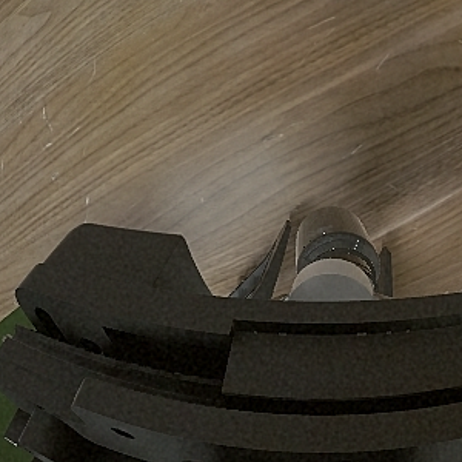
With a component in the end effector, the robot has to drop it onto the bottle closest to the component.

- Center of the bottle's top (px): (345, 297)
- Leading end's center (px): (332, 294)
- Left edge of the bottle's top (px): (310, 303)
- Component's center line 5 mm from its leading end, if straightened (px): (333, 300)
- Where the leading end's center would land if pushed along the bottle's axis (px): (331, 291)
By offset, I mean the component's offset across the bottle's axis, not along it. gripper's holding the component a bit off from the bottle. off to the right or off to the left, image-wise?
to the left
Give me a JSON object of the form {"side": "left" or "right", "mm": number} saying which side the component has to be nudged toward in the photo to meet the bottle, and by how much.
{"side": "right", "mm": 5.8}
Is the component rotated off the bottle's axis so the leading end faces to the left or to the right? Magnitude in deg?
Right, 5°
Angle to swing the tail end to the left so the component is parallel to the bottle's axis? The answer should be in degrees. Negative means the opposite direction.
-5
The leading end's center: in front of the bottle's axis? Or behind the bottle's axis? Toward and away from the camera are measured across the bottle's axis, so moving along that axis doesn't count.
In front
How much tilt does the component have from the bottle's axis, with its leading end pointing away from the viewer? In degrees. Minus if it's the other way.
7
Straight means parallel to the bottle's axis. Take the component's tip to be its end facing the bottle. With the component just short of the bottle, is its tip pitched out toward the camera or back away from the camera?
Back away from the camera
